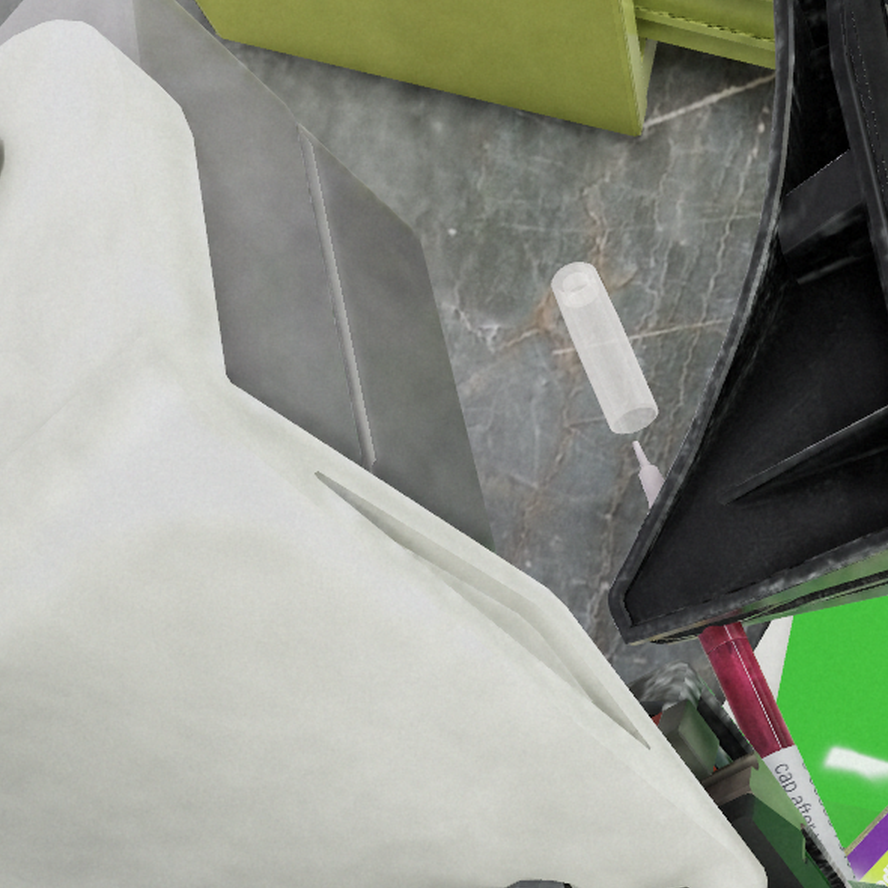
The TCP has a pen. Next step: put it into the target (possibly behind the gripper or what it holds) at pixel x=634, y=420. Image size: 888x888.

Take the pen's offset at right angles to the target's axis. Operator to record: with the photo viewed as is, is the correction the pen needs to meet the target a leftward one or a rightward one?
Rightward

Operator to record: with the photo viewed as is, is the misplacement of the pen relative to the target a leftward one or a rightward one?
Leftward
